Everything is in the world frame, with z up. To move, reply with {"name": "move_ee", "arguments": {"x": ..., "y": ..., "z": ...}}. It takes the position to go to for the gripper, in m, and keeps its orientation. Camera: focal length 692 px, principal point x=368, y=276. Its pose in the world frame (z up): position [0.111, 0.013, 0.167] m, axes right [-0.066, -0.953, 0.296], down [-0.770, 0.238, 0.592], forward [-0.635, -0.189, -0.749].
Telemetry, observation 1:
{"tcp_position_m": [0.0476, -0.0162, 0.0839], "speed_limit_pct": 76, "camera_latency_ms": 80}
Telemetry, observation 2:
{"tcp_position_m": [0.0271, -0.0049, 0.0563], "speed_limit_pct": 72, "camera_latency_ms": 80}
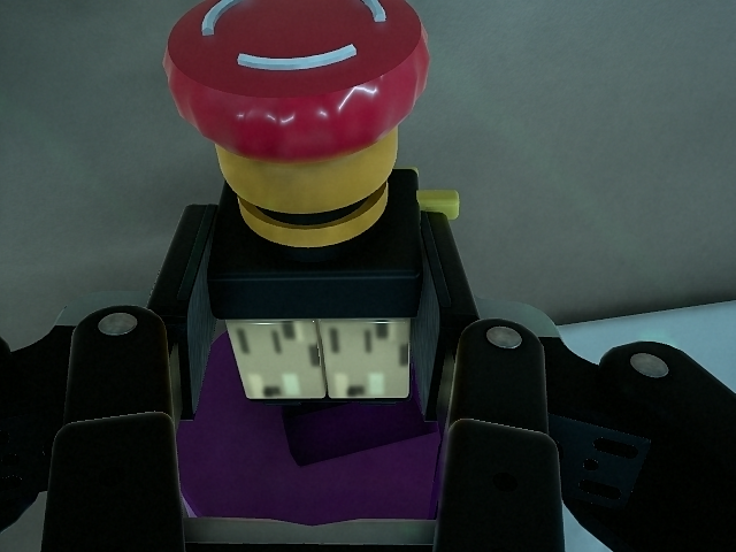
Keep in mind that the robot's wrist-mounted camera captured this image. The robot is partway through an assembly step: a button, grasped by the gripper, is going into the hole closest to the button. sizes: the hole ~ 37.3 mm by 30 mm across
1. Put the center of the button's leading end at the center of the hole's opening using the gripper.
{"name": "move_ee", "arguments": {"x": 0.0141, "y": -0.0096, "z": 0.0573}}
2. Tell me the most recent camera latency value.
80 ms
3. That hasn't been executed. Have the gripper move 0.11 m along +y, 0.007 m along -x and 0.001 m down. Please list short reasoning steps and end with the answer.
Now at [0.0271, -0.0049, 0.0563]
Move by [-0.0070, 0.1100, -0.0010]
x: 0.0271 - 0.0070 = 0.0201
y: -0.0049 + 0.1100 = 0.1051
z: 0.0563 - 0.0010 = 0.0553
=> {"name": "move_ee", "arguments": {"x": 0.0201, "y": 0.1051, "z": 0.0553}}
